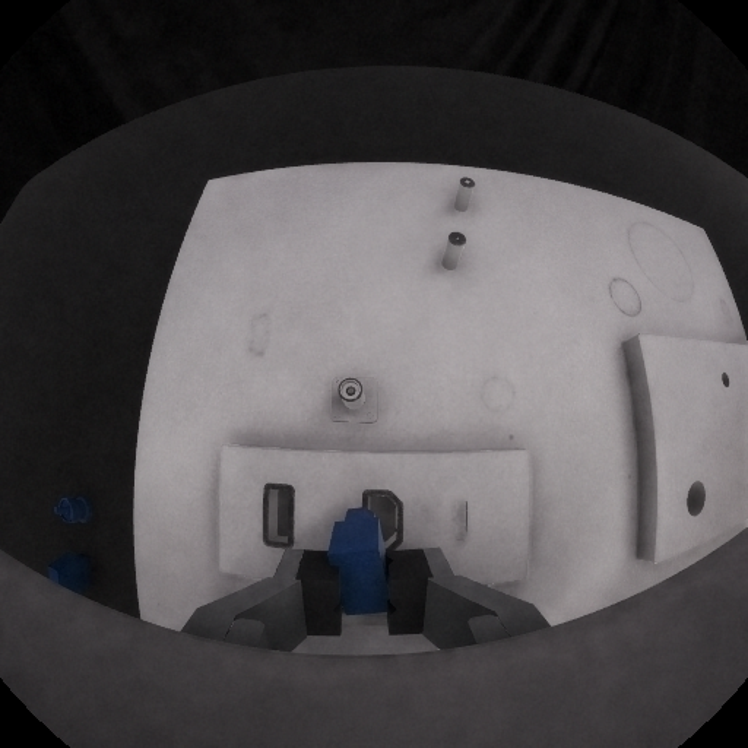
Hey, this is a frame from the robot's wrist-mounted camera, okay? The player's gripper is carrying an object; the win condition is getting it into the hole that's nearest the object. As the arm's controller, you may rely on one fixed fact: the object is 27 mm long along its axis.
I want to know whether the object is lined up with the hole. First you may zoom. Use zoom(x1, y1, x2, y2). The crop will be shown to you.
zoom(290, 470, 440, 620)
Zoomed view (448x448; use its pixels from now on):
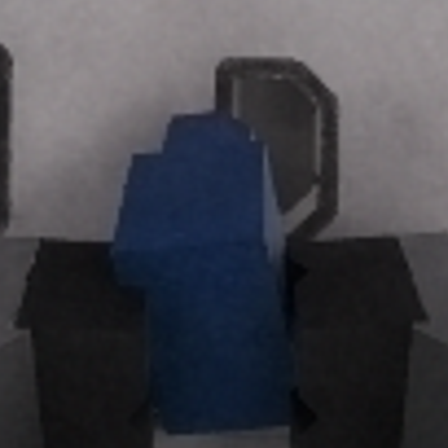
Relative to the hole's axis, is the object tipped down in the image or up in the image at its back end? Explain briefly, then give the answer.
Leading end at (225, 183)
20 mm back along its center line: (211, 297)
If it were straight, that would be at (213, 225)
The difference has a component of 75.0 px down in the image
At about 10.76 px/mm, that's 75.0 / 10.76 = 7.0 mm
Its back end leans asin(7.0 / 20) = 20° that way, so its leading end points up in the image
Final answer: Down
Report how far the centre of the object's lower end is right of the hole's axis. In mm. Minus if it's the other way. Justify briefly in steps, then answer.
Leading end at (225, 183), hole at (276, 158)
Gap along the axis ≈ 11.0 mm
Pushed straight in, it lands at (229, 166)
Its miss has a component of 46.3 px left
Scale that way ≈ 8.73 px/mm
Offset = 46.3 / 8.73 = 5.3 mm
Final answer: -5.3
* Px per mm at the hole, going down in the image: 8.3
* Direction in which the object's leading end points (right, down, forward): [0.04, -0.07, 1.00]
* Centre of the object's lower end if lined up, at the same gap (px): (276, 174)
